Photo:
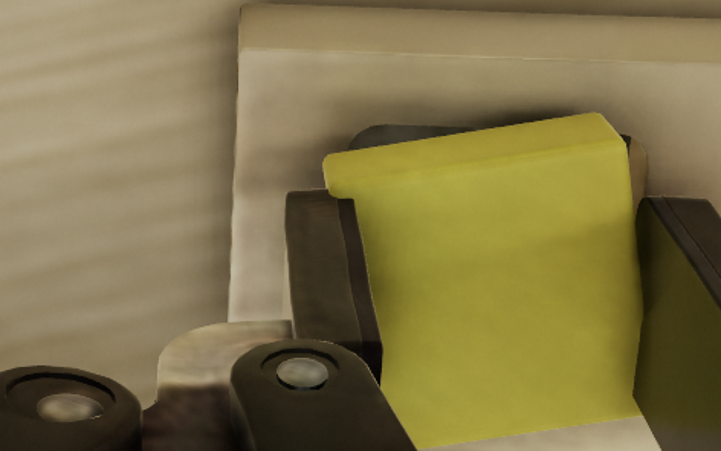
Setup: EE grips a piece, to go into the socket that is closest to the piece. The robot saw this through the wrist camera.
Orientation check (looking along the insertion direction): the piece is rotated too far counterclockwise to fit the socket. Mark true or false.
True

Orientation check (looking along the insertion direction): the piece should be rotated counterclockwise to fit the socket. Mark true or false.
False

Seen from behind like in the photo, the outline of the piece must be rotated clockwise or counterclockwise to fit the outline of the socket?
clockwise

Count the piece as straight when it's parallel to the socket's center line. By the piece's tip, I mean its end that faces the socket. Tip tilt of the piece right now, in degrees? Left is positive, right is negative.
+4°

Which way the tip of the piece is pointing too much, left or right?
It points too much to the left.

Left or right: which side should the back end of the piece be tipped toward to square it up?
Left

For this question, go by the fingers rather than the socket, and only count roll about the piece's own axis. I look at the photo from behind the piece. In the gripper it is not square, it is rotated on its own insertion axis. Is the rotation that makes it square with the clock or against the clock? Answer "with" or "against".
with

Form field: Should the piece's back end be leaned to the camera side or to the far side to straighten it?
The back end should be leaned 8° to the far side.

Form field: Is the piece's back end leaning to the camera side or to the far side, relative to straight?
The back end leans 8° to the camera side.

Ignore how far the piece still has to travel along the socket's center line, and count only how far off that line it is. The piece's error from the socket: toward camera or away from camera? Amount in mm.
Toward camera, 4.9 mm.
